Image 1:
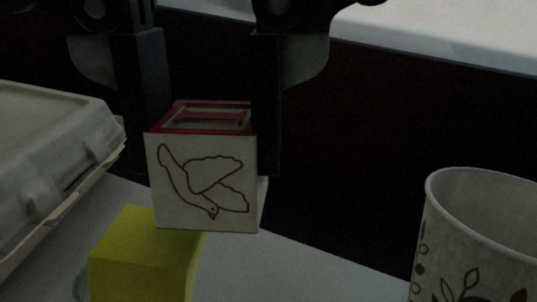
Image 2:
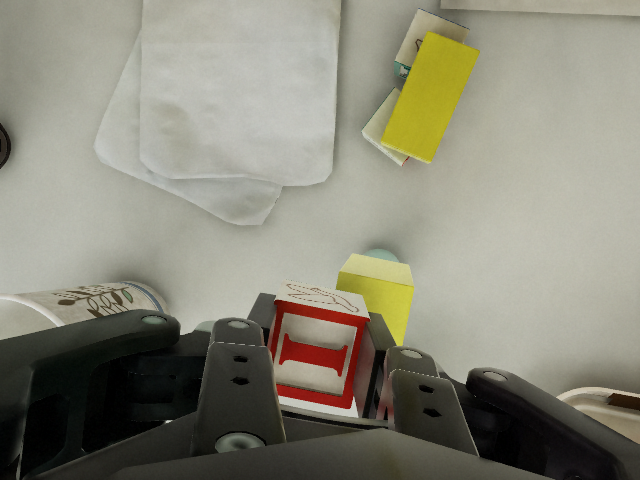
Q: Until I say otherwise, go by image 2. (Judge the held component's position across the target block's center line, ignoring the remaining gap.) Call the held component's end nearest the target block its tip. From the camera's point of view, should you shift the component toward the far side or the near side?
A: The near side
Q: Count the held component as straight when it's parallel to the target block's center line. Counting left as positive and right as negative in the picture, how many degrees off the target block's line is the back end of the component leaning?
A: -8°
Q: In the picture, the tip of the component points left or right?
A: left
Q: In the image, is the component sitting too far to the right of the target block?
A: No
